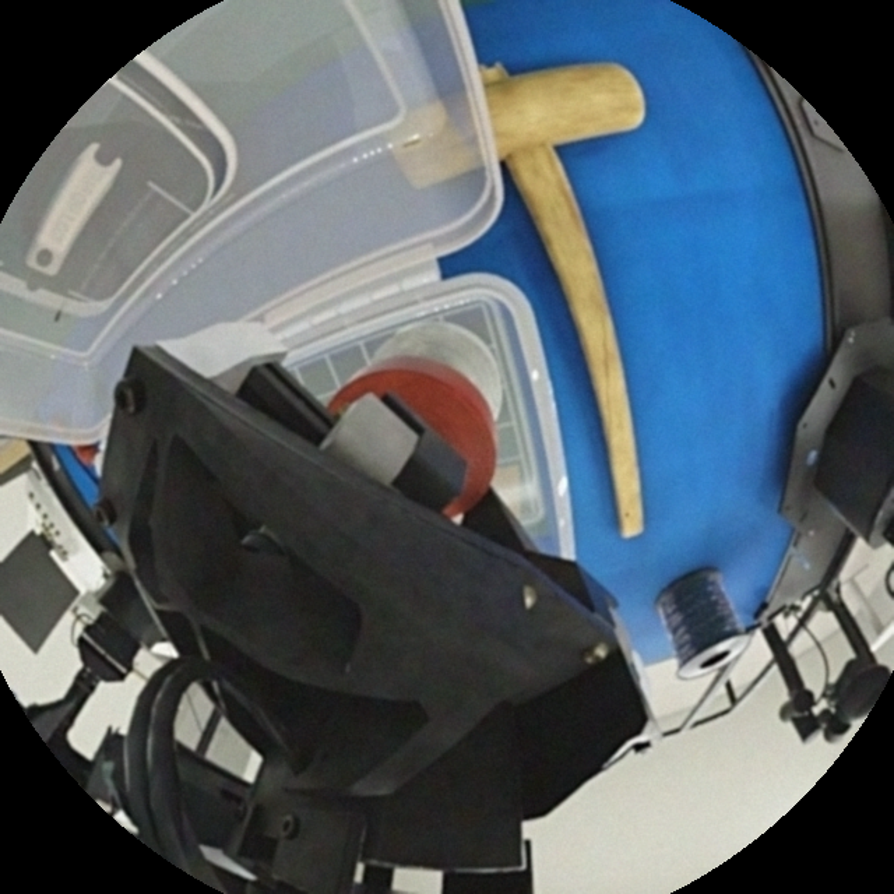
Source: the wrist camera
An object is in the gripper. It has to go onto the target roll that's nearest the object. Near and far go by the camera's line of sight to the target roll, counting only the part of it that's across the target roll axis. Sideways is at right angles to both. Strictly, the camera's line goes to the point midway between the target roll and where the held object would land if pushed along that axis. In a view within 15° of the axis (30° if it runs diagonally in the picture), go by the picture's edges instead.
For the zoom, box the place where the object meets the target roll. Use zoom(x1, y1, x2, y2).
zoom(290, 310, 590, 610)
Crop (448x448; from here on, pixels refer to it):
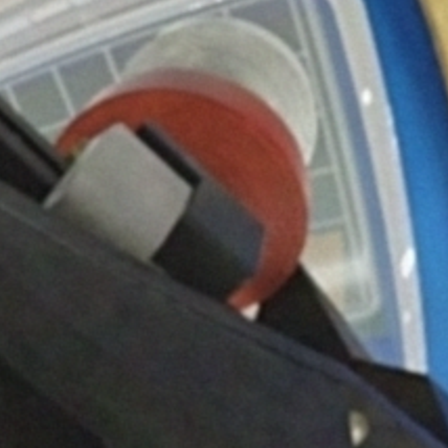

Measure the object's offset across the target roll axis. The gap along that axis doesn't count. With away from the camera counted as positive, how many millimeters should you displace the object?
-6.0 mm

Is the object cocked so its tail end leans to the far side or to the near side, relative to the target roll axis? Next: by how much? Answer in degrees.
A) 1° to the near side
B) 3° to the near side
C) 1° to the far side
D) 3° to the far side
D
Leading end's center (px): [183, 186]
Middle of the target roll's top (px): [210, 127]
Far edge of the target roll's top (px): [176, 210]
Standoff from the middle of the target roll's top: 35.5 mm
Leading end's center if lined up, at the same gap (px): [192, 170]
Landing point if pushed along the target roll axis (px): [202, 141]
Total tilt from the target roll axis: 3°
